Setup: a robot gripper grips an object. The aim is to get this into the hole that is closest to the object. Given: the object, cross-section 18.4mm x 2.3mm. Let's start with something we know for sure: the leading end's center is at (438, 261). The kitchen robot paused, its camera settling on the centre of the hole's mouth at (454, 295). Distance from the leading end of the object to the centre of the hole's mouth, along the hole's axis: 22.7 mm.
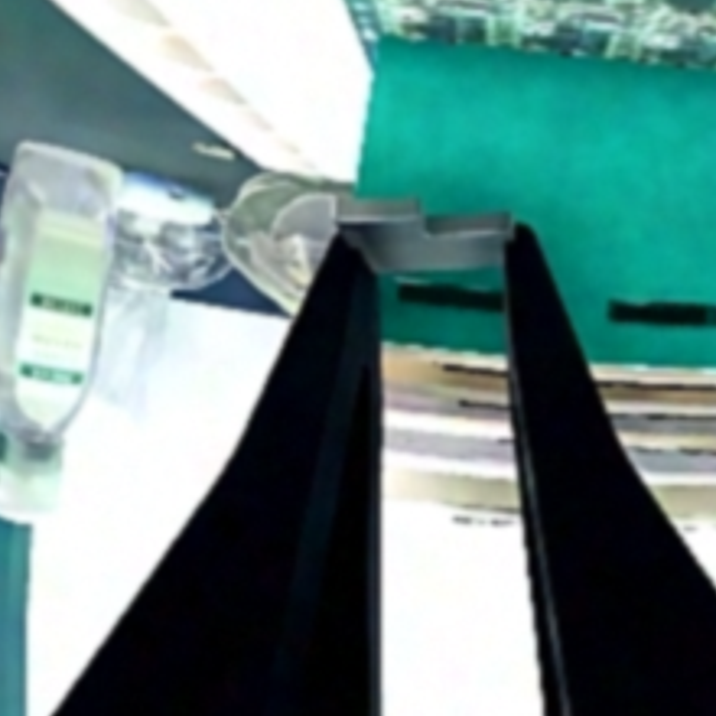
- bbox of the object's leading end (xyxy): [364, 248, 512, 273]
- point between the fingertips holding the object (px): (436, 247)
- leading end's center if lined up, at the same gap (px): (449, 287)
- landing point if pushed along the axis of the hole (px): (444, 275)
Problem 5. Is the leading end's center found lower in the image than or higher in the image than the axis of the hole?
higher
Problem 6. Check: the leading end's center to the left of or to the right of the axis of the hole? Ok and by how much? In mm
left, 1.5 mm
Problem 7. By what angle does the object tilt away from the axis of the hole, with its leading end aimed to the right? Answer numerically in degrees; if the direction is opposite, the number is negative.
+2.0
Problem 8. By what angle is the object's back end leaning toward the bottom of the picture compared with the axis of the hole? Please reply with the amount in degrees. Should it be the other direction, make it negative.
-10.5
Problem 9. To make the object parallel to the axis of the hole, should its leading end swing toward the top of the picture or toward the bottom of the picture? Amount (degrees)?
up, 10.5°
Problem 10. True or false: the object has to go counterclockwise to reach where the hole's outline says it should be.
False.
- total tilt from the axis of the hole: 10.7°
